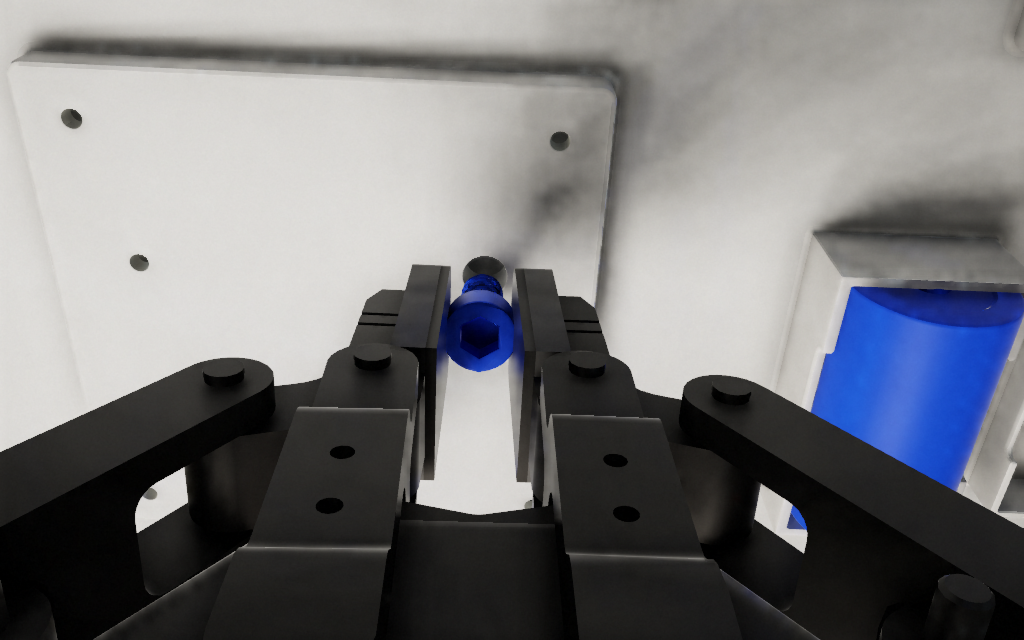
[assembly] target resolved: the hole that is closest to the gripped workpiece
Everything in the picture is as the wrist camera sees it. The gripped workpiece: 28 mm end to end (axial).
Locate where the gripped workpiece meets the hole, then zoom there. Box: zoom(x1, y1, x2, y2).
zoom(400, 230, 610, 440)
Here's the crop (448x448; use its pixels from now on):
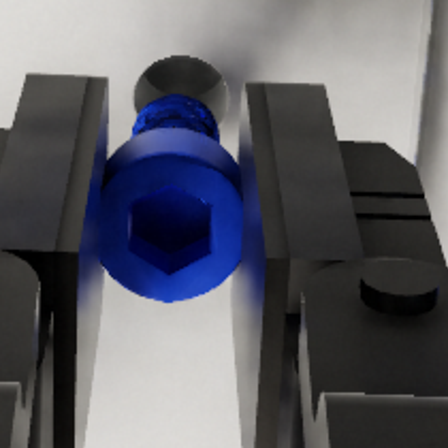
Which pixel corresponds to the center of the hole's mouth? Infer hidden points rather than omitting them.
(181, 99)
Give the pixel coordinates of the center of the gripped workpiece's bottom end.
(175, 134)
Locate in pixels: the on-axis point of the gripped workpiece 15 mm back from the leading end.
(172, 181)
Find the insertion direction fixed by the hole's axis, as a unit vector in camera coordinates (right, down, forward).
[0.00, -0.51, 0.86]
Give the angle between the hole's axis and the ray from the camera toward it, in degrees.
28
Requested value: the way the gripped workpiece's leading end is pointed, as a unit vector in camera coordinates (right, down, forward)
[-0.01, -0.30, 0.95]
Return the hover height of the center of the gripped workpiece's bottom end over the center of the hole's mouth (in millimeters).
3.1
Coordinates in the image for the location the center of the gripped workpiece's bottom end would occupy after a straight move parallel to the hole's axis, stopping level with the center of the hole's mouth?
(176, 119)
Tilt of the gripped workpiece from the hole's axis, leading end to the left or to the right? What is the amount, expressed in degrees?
0°
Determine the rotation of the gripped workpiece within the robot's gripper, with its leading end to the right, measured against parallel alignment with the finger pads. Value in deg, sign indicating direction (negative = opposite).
1
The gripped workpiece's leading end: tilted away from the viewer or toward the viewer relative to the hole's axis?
away
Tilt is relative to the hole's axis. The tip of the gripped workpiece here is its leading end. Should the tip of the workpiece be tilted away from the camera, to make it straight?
No
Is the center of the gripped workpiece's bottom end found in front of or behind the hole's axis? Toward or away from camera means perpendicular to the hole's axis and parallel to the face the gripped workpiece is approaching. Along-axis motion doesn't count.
behind
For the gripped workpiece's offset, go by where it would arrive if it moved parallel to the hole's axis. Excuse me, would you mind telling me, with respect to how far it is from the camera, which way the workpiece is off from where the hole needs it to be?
Too far from the camera
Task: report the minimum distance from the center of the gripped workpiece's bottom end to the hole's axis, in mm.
2.3
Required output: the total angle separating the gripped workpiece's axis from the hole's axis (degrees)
13
